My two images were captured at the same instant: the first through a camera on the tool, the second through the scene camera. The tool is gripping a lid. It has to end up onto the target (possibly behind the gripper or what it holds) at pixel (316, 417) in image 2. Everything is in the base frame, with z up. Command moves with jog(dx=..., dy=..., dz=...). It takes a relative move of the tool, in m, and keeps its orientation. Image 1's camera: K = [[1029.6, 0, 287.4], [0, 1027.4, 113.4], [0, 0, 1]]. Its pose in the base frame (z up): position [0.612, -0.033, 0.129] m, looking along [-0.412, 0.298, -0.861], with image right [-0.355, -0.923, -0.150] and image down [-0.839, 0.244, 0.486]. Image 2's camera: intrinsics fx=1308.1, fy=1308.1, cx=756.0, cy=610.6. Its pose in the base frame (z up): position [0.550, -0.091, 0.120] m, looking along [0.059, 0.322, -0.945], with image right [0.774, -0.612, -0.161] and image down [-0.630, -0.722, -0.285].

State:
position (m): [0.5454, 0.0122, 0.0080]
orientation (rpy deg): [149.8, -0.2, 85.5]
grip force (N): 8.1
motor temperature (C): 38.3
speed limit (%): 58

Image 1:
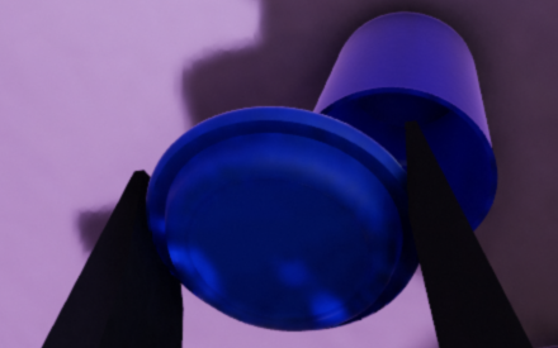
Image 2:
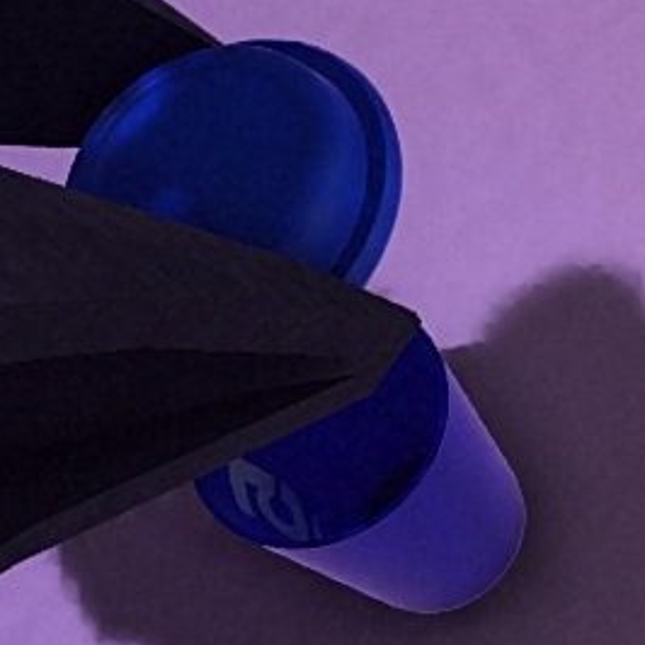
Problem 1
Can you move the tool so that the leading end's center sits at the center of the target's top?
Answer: jog(dx=-0.0078, dy=-0.0119, dz=-0.0175)

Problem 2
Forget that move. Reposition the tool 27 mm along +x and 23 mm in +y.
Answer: jog(dx=0.0270, dy=0.0230, dz=0.0000)
